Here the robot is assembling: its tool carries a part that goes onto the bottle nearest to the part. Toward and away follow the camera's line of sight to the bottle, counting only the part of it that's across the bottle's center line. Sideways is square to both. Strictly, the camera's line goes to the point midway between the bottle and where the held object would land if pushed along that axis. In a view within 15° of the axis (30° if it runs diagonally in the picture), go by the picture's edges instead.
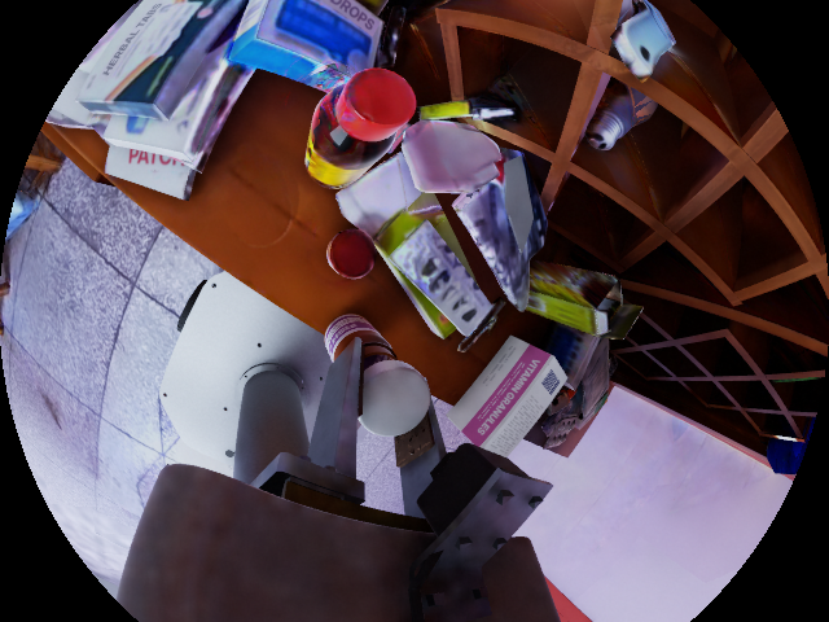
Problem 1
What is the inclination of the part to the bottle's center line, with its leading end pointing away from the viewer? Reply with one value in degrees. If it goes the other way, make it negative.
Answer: 7
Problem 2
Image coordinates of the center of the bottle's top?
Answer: (375, 377)
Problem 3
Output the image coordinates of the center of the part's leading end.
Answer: (388, 394)
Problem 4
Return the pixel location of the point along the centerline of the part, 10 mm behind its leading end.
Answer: (395, 403)
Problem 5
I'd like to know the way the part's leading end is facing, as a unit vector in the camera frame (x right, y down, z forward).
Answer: [-0.38, -0.15, 0.91]
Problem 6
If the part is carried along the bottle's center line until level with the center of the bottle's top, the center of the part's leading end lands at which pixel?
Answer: (376, 377)
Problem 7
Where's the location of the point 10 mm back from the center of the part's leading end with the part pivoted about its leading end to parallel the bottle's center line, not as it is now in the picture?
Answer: (396, 405)
